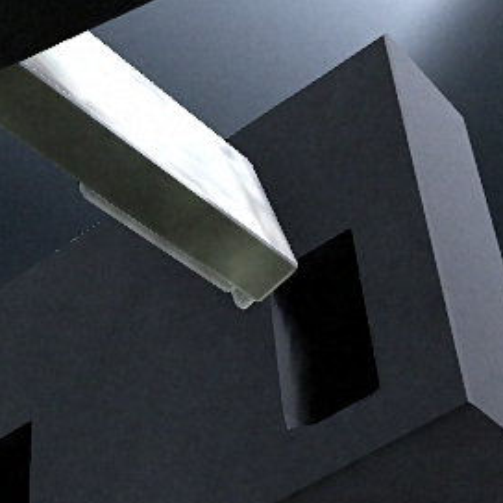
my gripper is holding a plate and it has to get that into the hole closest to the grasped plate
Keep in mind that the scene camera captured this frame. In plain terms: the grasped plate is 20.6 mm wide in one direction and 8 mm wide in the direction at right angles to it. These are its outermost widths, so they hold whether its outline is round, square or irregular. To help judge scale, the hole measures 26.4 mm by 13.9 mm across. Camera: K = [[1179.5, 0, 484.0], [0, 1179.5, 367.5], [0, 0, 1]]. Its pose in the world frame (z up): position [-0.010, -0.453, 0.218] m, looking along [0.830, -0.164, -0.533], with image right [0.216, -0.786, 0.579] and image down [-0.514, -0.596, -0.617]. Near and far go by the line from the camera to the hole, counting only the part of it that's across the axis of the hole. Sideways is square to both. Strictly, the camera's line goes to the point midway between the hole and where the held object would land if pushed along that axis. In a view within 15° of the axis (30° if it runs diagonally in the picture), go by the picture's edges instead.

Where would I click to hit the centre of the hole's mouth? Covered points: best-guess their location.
(320, 329)

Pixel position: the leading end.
(248, 235)

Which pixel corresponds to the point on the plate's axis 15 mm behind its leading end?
(145, 160)

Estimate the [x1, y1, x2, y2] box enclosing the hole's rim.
[270, 230, 378, 427]

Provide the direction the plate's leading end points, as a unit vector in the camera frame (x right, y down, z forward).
[0.53, 0.41, 0.74]

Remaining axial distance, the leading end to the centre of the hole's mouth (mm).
20.7 mm

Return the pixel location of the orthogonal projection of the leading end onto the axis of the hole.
(205, 244)

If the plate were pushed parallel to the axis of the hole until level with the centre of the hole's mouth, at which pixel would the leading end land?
(361, 323)

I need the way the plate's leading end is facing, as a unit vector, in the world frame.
[0.52, -0.78, -0.34]

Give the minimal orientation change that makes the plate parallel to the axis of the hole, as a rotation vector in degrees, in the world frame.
[1, 1, -1]

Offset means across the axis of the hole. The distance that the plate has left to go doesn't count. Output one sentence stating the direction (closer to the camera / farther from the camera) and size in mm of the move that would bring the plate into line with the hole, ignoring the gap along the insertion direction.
Move it 5.4 mm farther from the camera.

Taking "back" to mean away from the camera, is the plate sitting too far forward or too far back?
too far forward

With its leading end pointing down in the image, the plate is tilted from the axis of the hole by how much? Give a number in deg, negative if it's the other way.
-1

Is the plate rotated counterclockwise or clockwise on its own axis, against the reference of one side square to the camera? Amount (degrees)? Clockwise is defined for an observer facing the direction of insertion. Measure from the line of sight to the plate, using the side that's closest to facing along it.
19° clockwise

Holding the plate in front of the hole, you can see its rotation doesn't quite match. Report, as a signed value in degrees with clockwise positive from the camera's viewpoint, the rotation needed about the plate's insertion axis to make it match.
+13 degrees
